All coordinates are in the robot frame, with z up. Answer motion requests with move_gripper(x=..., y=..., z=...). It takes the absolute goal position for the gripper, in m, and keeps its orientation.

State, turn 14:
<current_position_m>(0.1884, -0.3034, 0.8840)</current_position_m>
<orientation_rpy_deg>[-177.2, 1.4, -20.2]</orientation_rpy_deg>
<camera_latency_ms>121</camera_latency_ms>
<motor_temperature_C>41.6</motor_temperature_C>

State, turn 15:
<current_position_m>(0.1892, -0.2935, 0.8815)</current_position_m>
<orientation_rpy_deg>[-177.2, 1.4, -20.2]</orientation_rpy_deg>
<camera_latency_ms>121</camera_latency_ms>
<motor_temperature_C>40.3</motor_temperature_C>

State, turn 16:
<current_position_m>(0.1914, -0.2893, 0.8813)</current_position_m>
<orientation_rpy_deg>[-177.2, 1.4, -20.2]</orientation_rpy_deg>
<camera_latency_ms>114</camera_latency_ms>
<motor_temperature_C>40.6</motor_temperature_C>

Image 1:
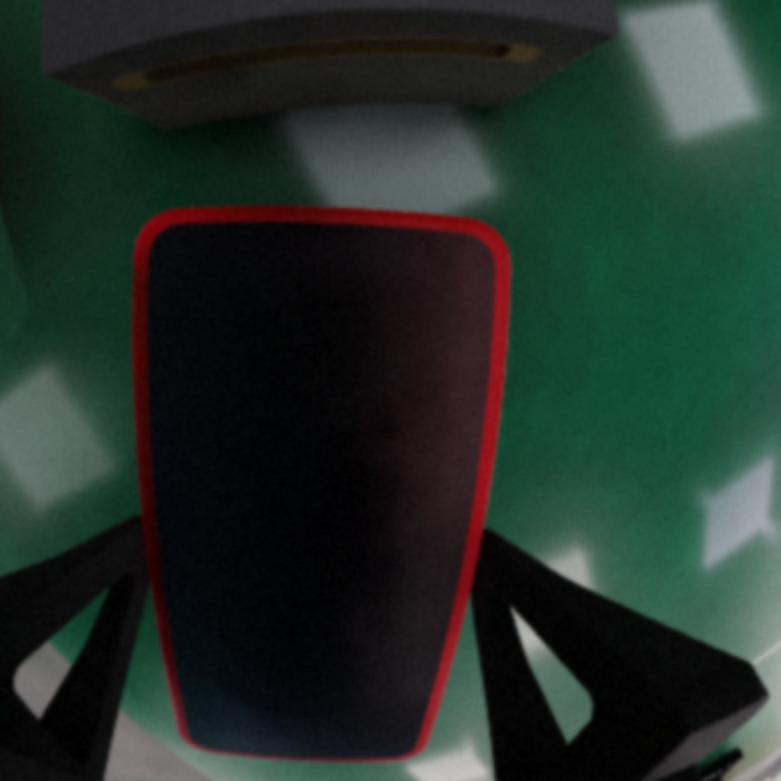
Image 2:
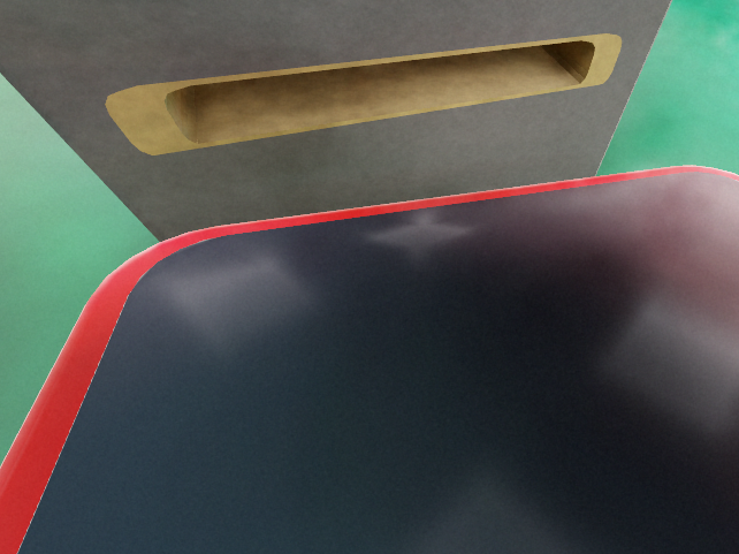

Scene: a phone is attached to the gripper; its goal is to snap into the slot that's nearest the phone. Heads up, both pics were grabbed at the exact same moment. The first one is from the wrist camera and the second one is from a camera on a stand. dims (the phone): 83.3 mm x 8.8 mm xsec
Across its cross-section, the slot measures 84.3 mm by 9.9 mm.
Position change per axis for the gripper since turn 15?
(0.0022, 0.0042, -0.0002)
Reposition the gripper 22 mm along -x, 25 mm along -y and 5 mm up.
move_gripper(x=0.1694, y=-0.3143, z=0.8863)
